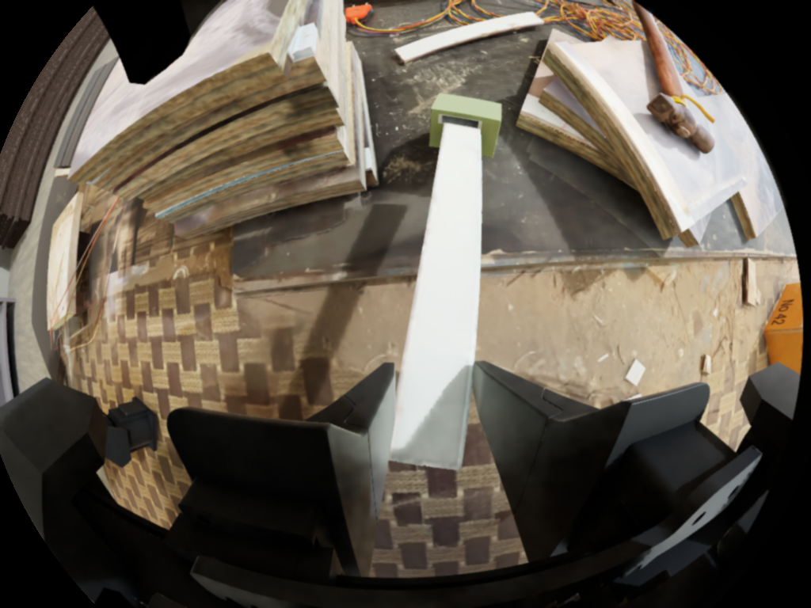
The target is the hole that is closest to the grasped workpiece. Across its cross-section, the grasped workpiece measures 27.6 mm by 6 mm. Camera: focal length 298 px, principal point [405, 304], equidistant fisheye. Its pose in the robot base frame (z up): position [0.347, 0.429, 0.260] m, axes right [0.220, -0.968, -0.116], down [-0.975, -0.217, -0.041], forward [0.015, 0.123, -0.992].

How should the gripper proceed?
Tilt the grasped workpiece's rear end 5 degrees left, pivoting on its leading end. Twist it 3 degrees counterclockwise, as seen from its rear end. Shift the grasped workpiece 3 mm left. Then guide it straight in.

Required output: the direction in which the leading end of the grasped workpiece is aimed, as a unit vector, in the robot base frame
[0.90, 0.08, -0.43]

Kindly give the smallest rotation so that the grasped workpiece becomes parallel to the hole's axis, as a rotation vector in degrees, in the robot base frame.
[-2, 1, -4]

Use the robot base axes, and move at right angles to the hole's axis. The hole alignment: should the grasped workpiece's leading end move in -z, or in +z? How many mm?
0 mm

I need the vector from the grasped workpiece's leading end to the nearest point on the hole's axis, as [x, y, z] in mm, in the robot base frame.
[-0.1, 2.8, -0.1]
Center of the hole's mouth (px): [459, 121]
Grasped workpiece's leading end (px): [461, 128]
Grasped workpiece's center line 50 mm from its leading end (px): [459, 164]
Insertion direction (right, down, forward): [0.25, -0.85, 0.46]
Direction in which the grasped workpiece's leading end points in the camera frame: [0.17, -0.88, 0.45]
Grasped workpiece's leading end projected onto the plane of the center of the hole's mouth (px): [463, 122]
